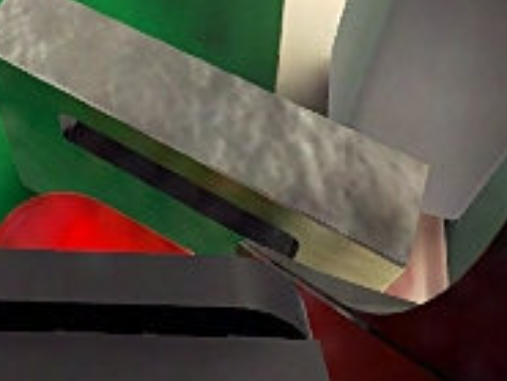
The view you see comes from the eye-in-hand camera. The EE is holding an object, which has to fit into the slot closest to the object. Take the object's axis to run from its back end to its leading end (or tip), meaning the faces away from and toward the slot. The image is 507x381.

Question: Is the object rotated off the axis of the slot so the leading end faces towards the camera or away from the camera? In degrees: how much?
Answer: Away, 12 deg
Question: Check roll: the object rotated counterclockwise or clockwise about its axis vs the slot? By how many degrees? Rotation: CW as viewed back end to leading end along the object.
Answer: 0 deg
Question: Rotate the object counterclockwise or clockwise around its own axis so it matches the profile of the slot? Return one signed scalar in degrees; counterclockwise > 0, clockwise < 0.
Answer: 0
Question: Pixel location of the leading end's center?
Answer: [146, 238]
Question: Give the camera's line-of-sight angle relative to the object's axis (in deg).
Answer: 64 deg
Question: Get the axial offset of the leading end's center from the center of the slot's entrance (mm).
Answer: 12.5 mm
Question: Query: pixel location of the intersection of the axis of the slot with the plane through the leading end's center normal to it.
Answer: [145, 238]
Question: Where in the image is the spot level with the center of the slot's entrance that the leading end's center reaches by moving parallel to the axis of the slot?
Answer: [171, 183]
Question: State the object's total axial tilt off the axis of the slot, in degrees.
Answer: 12 deg
